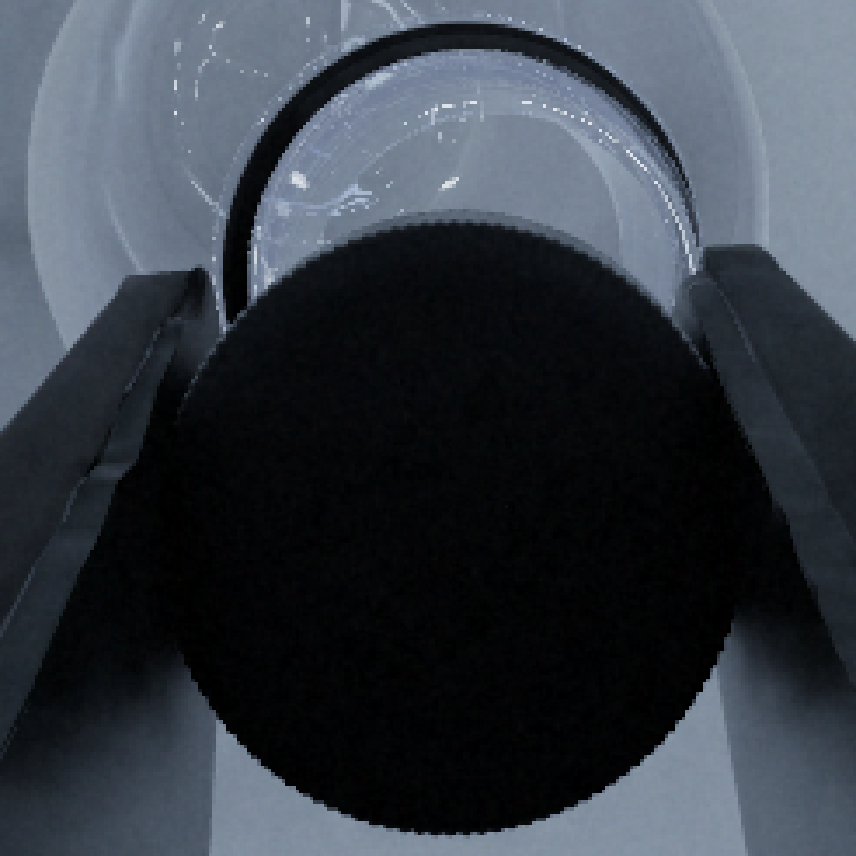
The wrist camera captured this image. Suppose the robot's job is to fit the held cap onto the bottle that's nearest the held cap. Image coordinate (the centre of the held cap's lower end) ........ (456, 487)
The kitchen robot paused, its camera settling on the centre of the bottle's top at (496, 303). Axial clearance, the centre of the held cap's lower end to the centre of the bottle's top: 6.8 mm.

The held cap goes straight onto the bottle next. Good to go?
Not yet. Tilt the held cap's tail end 7.7 deg to the right and 5.9 deg toward the bottom of the picture, pivoting on its leading end. Shift the held cap 3.1 mm to the right and 8.8 mm toward the top of the picture. Then slide it straight on.
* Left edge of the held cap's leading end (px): (182, 492)
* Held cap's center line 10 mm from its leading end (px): (453, 514)
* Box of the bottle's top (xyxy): [283, 89, 702, 519]
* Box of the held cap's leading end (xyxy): [182, 209, 729, 776]
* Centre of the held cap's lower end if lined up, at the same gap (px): (512, 323)
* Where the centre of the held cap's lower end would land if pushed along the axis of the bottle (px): (442, 459)
